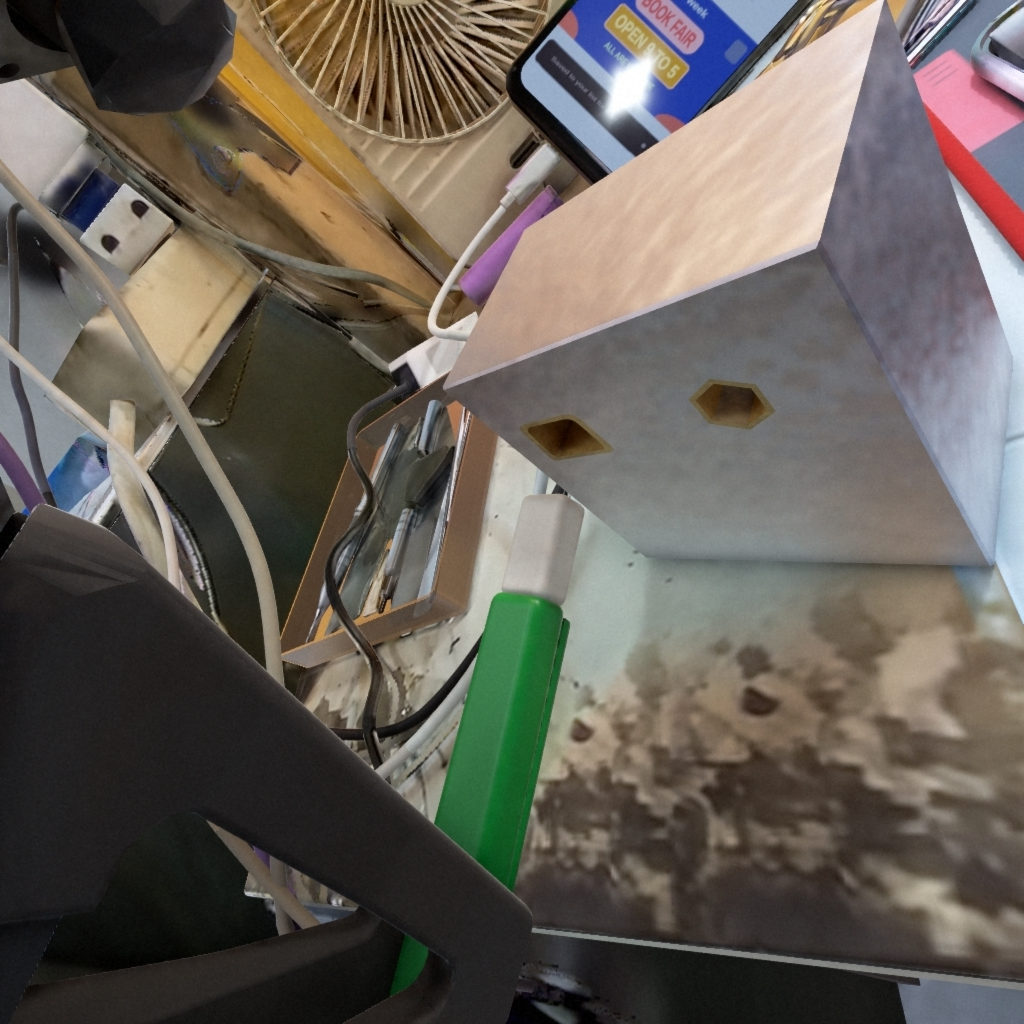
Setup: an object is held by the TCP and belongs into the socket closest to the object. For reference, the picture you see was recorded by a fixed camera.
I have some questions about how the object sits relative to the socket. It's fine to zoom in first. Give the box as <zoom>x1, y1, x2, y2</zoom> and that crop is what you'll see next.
<zoom>330, 340, 770, 780</zoom>
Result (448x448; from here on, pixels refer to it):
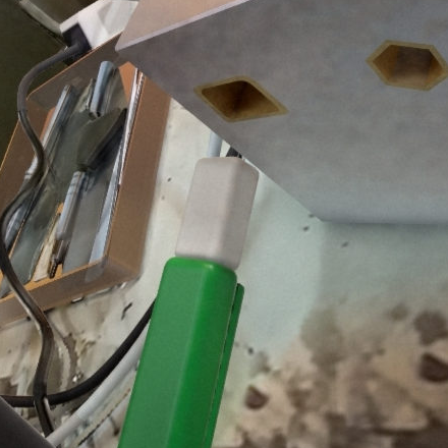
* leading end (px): (228, 162)
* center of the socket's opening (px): (237, 100)
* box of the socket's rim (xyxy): [201, 80, 279, 118]
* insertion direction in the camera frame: [0.37, -0.86, 0.35]
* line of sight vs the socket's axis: 61°
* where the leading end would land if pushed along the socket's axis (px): (252, 102)
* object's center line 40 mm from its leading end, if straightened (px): (131, 403)

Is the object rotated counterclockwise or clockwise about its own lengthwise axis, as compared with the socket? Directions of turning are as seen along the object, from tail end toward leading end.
clockwise

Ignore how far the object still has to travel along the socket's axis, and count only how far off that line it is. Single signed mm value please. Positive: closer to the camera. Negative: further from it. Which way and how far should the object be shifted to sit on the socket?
-1.3

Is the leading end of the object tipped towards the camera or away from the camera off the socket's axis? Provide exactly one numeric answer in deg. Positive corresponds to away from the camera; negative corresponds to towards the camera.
-6

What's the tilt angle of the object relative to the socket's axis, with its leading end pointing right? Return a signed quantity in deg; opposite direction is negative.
-9

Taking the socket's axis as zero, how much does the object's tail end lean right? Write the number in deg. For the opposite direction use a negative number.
9

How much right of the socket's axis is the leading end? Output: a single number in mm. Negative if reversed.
2.6
